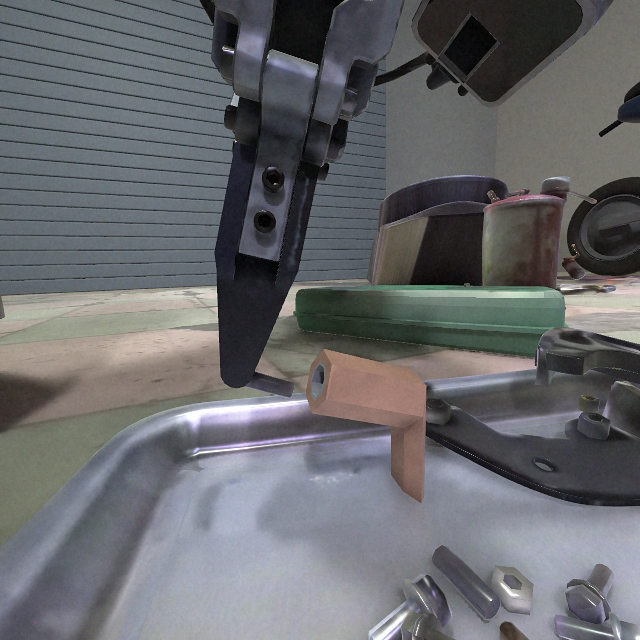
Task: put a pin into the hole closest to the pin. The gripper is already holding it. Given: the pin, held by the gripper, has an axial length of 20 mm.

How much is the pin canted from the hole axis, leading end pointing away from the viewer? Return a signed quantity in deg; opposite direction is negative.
-0.9

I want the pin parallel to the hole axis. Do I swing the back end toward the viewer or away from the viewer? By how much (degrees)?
0.9° toward

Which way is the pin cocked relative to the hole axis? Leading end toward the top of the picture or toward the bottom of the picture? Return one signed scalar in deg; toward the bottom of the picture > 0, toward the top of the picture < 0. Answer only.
+4.5

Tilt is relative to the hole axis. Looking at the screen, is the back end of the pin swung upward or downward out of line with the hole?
upward
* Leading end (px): (291, 390)
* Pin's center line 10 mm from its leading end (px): (260, 381)
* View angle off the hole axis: 68.0°
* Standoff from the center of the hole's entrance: 7.1 mm
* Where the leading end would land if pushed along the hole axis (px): (312, 394)
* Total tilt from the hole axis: 4.6°
